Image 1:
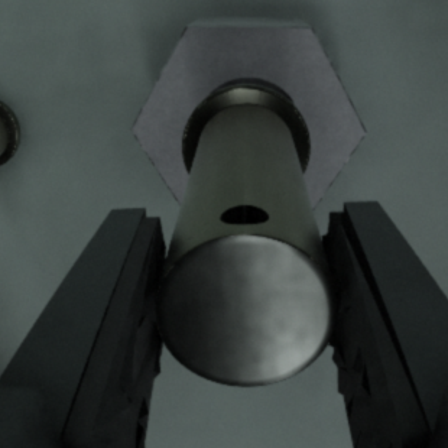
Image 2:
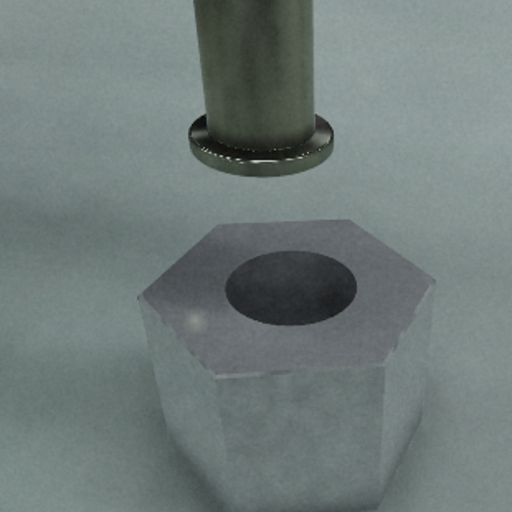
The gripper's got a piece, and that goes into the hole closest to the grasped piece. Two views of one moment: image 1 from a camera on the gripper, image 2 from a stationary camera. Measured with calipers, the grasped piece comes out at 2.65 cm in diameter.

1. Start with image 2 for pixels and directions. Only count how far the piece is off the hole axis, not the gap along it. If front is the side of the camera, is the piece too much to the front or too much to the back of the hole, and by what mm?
Too much to the back, 1.8 mm.

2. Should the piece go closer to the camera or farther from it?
Closer

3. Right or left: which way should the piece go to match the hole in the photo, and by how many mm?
Right, 3.9 mm

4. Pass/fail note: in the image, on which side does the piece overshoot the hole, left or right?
Left
